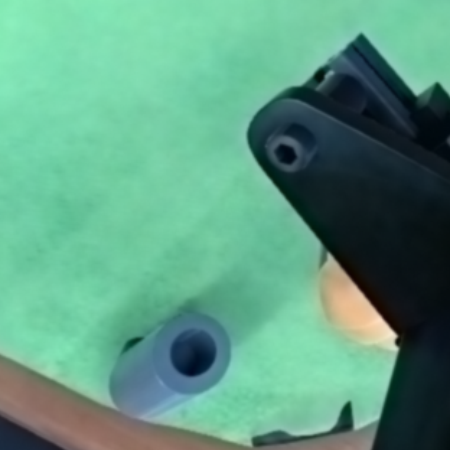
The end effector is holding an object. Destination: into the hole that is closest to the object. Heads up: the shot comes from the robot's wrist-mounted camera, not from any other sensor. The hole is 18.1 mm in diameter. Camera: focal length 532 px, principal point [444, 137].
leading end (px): [343, 266]
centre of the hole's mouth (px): [193, 351]
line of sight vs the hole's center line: 27 deg
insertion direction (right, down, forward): [-0.70, 0.49, 0.52]
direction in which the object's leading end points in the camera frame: [-0.71, 0.49, 0.51]
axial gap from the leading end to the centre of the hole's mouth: 96.8 mm
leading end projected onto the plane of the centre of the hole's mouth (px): [194, 355]

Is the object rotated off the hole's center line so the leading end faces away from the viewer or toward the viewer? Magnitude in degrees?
1 deg toward
